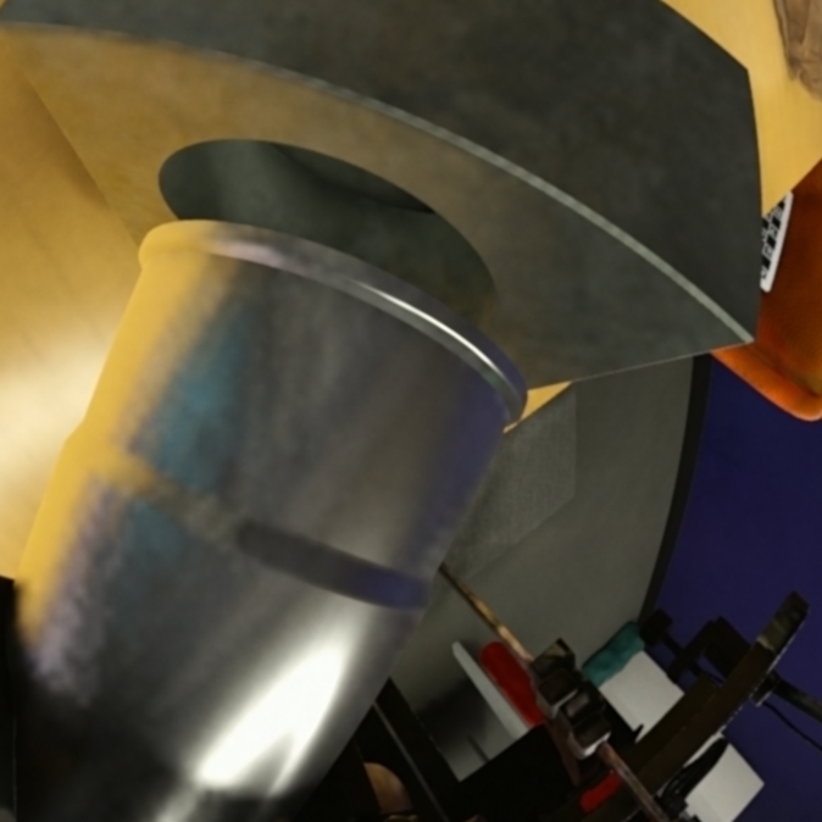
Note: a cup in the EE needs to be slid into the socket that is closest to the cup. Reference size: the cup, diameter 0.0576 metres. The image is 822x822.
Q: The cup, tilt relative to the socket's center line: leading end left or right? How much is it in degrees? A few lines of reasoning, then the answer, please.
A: Leading end at [332, 330]
50 mm back along its center line: [189, 643]
If it were straight, that would be at [193, 646]
The difference has a component of 4.4 px left
At about 6.74 px/mm, that's 4.4 / 6.74 = 0.7 mm
Its rear end leans asin(0.7 / 50) = 1° that way, so its leading end points right
So: right, 1°

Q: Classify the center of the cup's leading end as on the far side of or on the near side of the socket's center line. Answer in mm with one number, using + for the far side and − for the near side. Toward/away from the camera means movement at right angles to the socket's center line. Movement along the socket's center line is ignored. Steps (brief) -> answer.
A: Leading end at [332, 330], socket at [322, 251]
Gap along the axis ≈ 14.9 mm
Pushed straight in, it lands at [367, 243]
Its miss has a component of 25.4 px to the near side
Scale that way ≈ 2.46 px/mm
Offset = 25.4 / 2.46 = 10.3 mm
So: -10.3

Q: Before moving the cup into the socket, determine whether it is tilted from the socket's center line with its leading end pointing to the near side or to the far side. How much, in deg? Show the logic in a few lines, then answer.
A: If it were straight, the cup would be seen about 75° from end-on
It's seen about 76° from end-on
Its rear end leans 76 - 75 = 1° to the far side, so its leading end points to the near side
So: near side, 1°

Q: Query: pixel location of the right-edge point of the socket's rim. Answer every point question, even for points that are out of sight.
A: [480, 325]

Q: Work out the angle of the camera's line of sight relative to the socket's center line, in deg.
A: 68°
